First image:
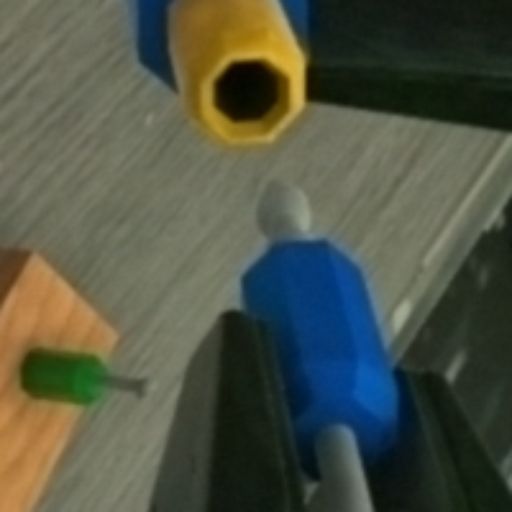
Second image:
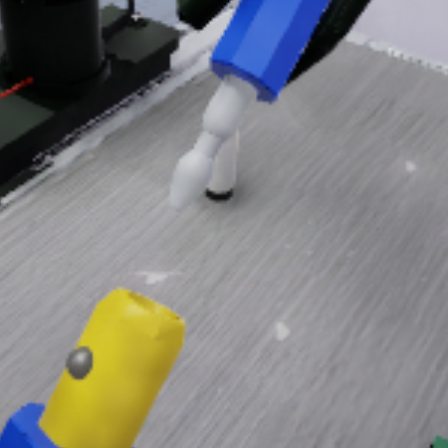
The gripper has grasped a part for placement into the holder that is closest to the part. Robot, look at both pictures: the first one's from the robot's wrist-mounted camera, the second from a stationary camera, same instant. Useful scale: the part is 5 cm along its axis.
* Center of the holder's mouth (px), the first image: [248, 96]
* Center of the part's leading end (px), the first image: [276, 185]
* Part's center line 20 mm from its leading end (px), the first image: [305, 314]
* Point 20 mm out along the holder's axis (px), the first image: [276, 205]
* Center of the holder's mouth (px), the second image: [151, 306]
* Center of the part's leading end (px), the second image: [174, 209]
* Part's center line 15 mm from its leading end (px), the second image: [234, 98]
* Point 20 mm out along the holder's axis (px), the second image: [228, 154]
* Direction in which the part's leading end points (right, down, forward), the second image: [-0.47, 0.88, 0.02]
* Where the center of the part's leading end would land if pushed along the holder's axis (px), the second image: [131, 294]
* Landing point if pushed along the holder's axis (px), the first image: [260, 125]
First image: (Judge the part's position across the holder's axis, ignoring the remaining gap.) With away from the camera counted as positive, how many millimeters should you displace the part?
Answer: -3.1 mm
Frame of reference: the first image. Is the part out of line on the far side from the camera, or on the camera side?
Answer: On the far side from the camera, 3.1 mm.
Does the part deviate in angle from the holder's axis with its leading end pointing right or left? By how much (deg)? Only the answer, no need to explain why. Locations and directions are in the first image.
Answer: 1° right
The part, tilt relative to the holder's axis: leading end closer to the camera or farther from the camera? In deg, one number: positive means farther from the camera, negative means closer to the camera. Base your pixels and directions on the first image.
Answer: 1
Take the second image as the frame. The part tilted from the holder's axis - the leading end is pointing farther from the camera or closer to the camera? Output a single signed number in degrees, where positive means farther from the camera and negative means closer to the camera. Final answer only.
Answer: 0
